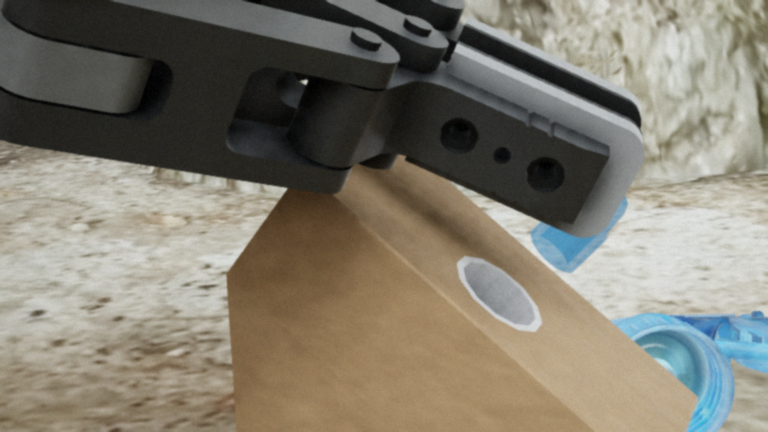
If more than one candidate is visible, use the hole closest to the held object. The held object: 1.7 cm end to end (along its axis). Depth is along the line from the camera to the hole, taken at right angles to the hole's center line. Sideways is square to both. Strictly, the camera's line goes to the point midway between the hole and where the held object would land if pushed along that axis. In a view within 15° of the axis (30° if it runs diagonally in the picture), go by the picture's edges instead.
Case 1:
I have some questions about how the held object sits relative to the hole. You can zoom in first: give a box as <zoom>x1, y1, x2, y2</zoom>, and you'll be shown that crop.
<zoom>400, 190, 600, 390</zoom>
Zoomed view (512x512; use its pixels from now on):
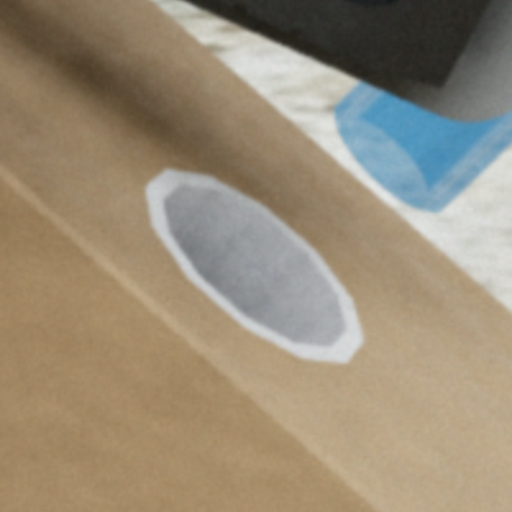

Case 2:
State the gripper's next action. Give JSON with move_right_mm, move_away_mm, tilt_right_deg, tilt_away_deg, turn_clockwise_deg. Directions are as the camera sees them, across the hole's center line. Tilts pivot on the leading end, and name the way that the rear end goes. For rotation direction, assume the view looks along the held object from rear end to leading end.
{"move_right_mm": -2.4, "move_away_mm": 1.0, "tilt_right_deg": -4, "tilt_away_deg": 0, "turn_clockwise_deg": 0}

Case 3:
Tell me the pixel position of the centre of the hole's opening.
(255, 264)

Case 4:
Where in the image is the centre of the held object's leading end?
(387, 158)

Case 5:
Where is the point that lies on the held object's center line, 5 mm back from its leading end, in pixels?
(433, 114)

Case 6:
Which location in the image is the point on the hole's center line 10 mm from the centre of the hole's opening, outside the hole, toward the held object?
(334, 171)

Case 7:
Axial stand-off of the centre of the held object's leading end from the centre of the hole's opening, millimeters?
13.9 mm

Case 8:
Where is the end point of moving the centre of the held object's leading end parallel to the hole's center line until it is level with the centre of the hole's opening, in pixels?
(275, 288)

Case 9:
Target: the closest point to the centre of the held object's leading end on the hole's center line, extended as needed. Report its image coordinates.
(366, 134)
